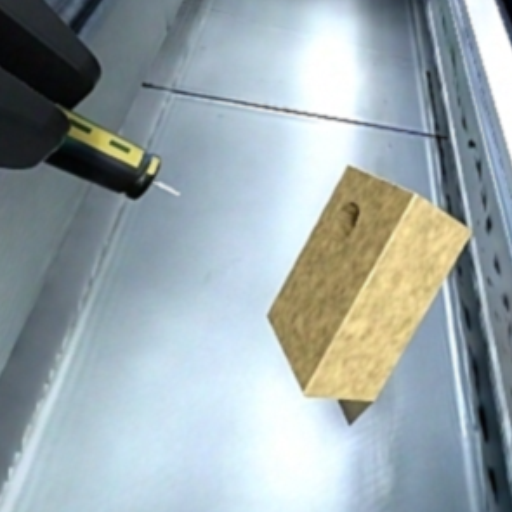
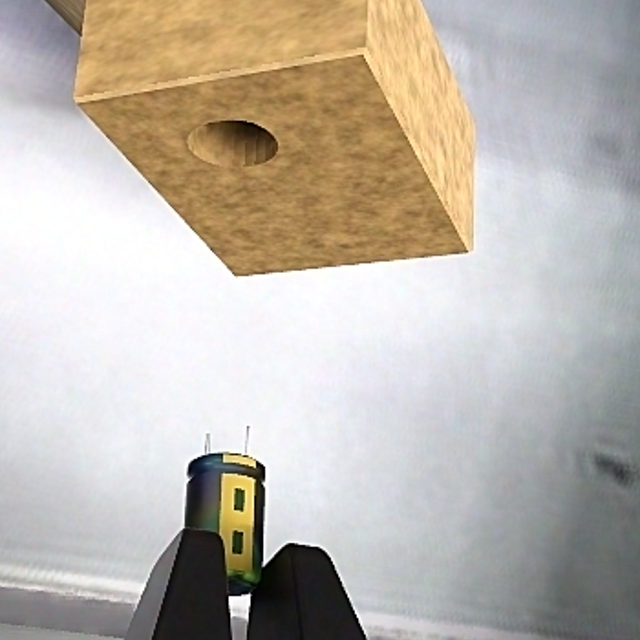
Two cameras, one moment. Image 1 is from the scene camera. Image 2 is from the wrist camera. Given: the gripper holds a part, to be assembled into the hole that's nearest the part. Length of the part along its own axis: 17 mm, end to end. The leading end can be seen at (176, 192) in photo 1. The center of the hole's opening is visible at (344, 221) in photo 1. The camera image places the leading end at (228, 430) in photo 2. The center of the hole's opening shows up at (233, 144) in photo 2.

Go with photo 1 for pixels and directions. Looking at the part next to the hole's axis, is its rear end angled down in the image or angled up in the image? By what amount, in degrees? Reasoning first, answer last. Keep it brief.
Leading end at (176, 192)
10 mm back along its center line: (104, 158)
If it were straight, that would be at (102, 162)
The difference has a component of 4.8 px up in the image
At about 6.5 px/mm, that's 4.8 / 6.5 = 0.7 mm
Its rear end leans asin(0.7 / 10) = 4° that way, so its leading end points down in the image
Final answer: up, 4 degrees

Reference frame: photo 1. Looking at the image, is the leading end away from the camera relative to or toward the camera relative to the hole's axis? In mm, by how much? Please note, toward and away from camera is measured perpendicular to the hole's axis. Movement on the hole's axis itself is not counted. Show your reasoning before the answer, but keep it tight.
Photo 1: leading end at (176, 192), hole at (344, 221)
Photo 2: leading end at (228, 430), hole at (233, 144)
Let g be the gap along the axis, d the offset away from photo 1's camera, and s the offset downward in photo 1
s ≈ 8.2 mm
In photo 1 it looks 27.6 mm out along the axis: 0.88 g + 0.47 d - 0.03 s = 27.6
In photo 2 it looks 2.1 mm across the axis (right is positive): -0.84 d + 0.55 s = 2.1
Solving: g = 30.1 mm, d = 2.9 mm
Final answer: away, 2.9 mm

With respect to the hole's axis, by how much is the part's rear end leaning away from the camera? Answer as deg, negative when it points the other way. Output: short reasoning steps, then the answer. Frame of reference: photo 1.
If it were straight, the part would be seen about 84° from end-on
It's seen about 79° from end-on
Its rear end leans 84 - 79 = 5° toward the camera, so its leading end points away from the camera
Final answer: -5
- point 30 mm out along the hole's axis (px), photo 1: (199, 150)
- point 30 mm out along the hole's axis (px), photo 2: (211, 403)
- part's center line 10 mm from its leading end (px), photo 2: (224, 517)
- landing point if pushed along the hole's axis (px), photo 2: (248, 182)
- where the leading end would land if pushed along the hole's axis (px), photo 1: (324, 251)

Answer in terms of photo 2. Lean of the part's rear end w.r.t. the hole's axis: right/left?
right
